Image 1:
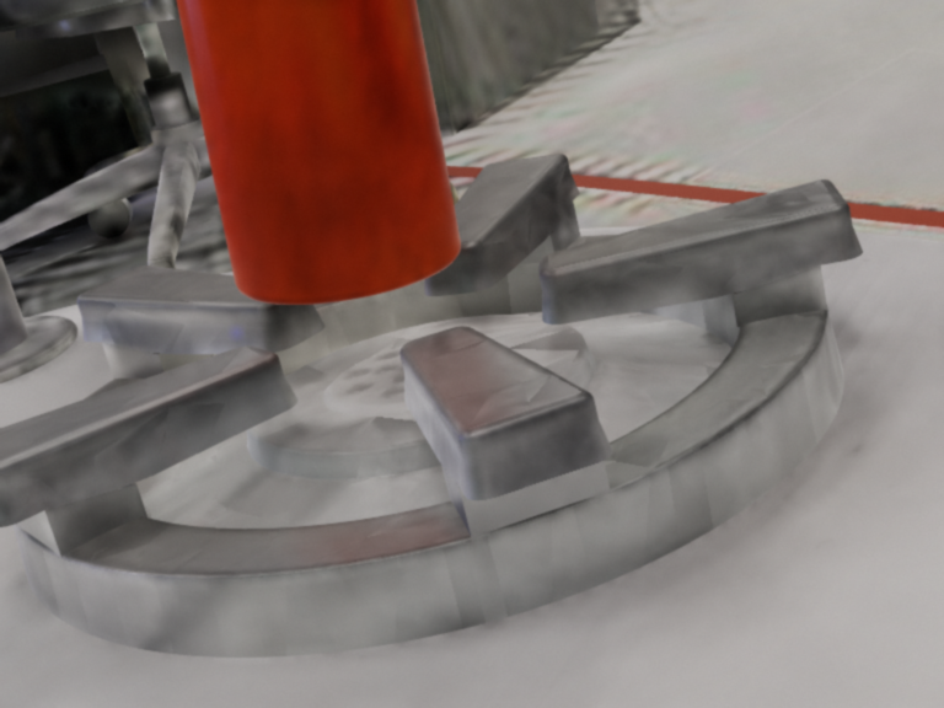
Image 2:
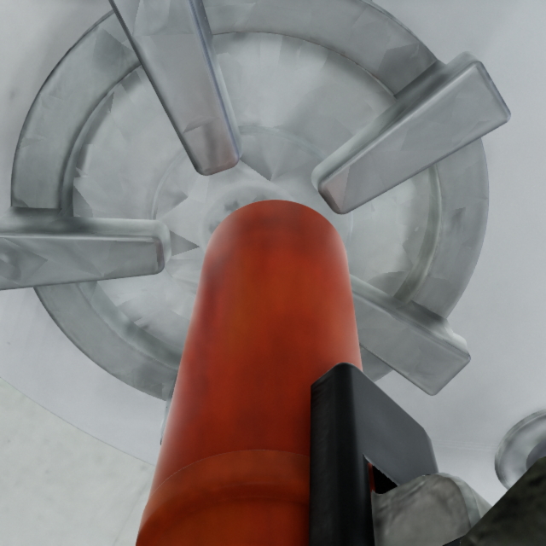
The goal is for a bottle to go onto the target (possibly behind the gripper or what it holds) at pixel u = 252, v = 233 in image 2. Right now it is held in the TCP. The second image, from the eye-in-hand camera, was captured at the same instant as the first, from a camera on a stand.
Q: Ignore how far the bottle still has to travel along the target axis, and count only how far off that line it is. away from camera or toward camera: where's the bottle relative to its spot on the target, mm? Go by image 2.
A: away from camera, 0.7 mm

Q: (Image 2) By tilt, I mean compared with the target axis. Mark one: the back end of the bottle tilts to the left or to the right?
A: left

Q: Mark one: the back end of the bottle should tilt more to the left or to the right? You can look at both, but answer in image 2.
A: right

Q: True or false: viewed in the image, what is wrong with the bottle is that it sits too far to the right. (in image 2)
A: True

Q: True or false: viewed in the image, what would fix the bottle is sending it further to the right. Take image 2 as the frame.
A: False

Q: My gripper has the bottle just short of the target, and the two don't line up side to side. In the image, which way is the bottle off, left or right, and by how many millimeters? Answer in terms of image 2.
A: Right, 5.8 mm
